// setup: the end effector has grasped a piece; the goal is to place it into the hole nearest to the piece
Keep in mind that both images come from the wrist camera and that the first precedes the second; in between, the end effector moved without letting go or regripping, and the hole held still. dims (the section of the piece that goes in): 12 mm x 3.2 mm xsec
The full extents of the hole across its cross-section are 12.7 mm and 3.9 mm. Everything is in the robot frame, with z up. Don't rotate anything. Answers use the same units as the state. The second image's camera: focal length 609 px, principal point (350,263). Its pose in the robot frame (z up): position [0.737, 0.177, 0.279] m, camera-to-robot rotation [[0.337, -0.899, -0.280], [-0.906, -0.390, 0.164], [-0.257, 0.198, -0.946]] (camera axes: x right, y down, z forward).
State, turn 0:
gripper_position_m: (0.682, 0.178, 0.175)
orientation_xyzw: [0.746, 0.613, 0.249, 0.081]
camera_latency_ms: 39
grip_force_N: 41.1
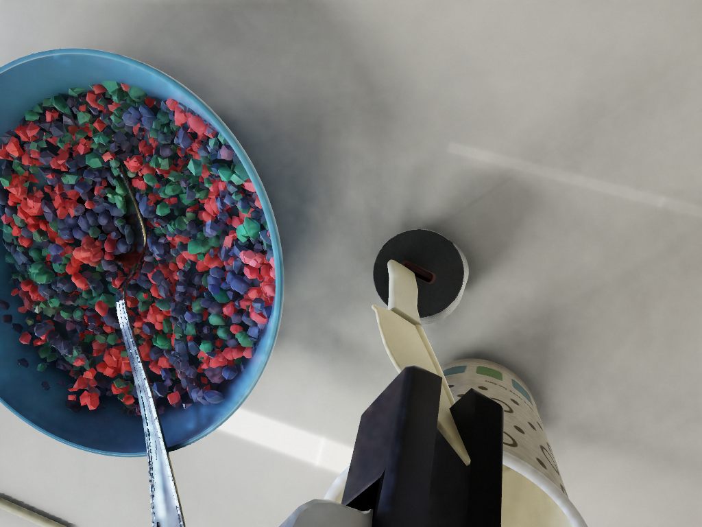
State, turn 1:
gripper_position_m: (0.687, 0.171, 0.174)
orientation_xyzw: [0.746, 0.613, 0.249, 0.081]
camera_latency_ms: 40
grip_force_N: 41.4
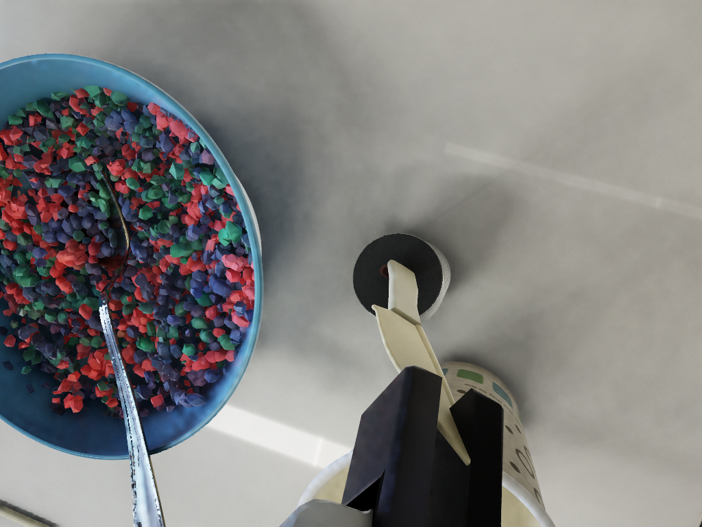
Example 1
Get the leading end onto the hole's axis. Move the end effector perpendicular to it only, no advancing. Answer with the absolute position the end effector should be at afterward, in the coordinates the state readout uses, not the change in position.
(0.684, 0.171, 0.175)

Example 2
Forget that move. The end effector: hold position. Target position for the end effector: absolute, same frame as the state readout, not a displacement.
(0.687, 0.171, 0.174)

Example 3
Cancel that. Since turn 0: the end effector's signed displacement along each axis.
(0.005, -0.007, -0.001)

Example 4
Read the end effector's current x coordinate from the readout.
0.687 m
